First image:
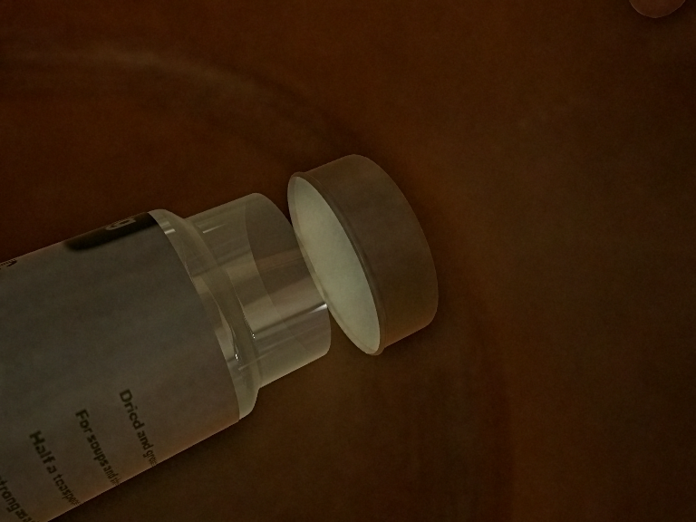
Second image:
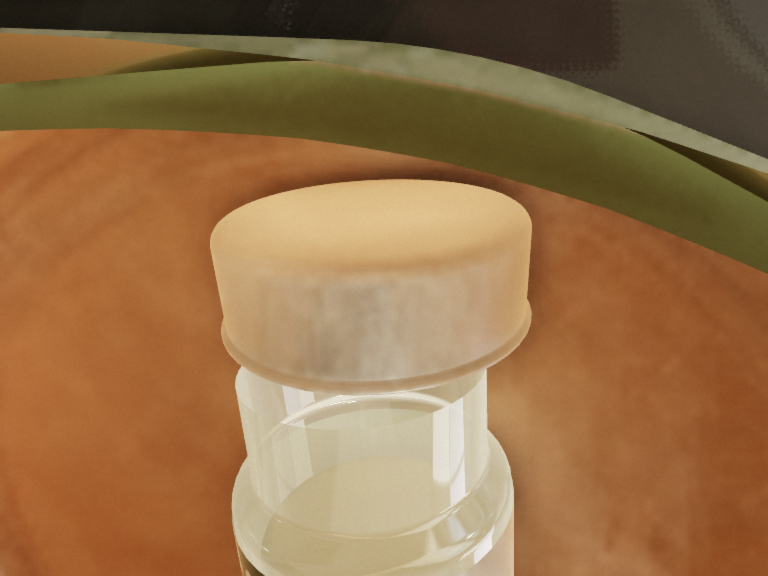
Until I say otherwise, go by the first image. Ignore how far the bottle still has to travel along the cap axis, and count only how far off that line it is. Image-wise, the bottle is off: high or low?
High

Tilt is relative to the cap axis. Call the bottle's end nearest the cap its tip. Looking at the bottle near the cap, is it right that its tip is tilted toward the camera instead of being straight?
No

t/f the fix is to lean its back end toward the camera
false

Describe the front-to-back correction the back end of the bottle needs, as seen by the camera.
Leaning away from the camera

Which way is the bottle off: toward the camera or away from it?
Away from the camera, 2.4 mm.
